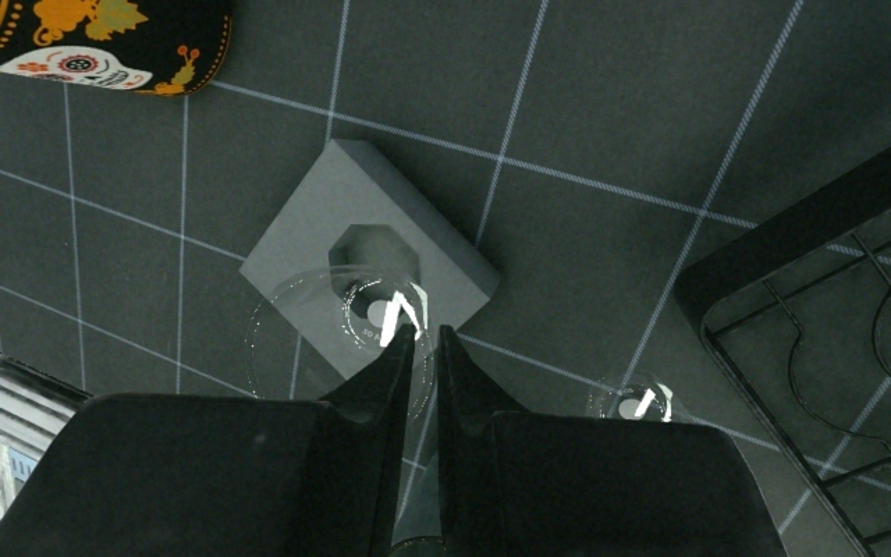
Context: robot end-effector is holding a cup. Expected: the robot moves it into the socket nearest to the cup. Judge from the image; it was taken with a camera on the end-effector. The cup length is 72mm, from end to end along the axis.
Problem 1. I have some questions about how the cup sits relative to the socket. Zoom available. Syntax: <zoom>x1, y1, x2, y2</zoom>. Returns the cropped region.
<zoom>200, 140, 490, 430</zoom>
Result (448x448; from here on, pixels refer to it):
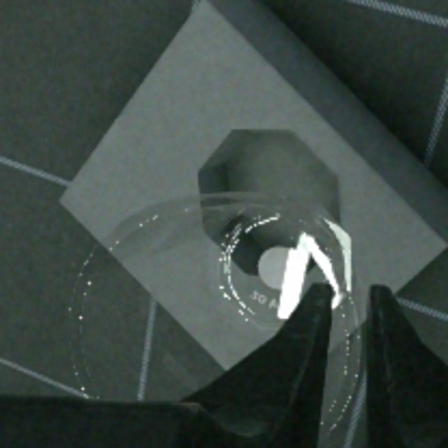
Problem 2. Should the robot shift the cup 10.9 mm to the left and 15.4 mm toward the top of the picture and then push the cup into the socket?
Not yet. Swing the cup's tail end 12° to the left and 7° toward the bottom of the picture, pivoting on its leading end. Then make that move, and guide it straight in.
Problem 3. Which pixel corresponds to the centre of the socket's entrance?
[267, 205]
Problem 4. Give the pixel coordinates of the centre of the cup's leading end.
[284, 263]
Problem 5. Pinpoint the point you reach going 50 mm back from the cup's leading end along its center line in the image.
[241, 311]
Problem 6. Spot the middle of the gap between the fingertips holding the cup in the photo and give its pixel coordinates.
[352, 276]
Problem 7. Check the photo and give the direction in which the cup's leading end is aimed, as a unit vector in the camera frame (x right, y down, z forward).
[0.07, -0.16, 0.98]
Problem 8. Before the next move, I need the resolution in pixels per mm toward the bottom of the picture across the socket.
2.9
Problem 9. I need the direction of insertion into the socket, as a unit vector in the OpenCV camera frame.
[0.28, -0.27, 0.92]
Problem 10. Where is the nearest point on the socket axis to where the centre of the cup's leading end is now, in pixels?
[251, 215]
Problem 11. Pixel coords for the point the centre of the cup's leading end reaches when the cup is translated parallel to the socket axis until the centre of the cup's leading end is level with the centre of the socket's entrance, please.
[299, 251]
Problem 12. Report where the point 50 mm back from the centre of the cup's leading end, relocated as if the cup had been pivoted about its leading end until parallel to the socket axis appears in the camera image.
[203, 331]
